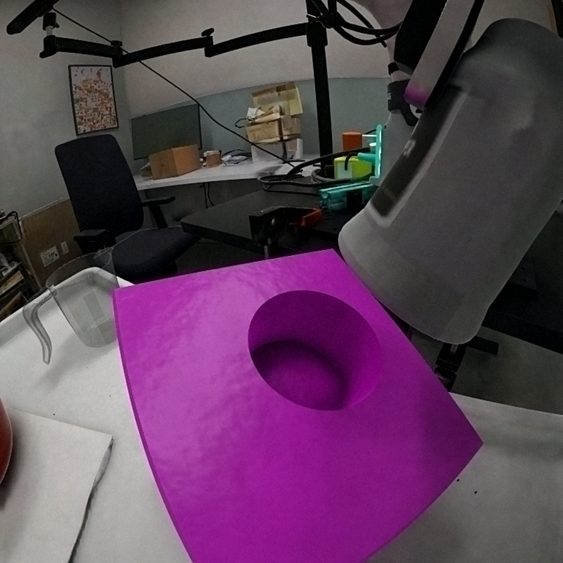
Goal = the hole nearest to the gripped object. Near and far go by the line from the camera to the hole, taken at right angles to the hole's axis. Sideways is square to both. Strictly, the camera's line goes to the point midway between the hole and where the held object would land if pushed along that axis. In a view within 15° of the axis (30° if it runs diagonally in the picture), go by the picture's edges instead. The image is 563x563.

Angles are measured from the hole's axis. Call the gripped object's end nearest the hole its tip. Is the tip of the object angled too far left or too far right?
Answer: Too far left
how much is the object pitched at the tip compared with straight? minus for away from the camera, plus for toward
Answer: +11.9°
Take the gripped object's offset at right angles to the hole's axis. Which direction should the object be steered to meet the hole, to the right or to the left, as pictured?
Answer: It should be steered to the left.
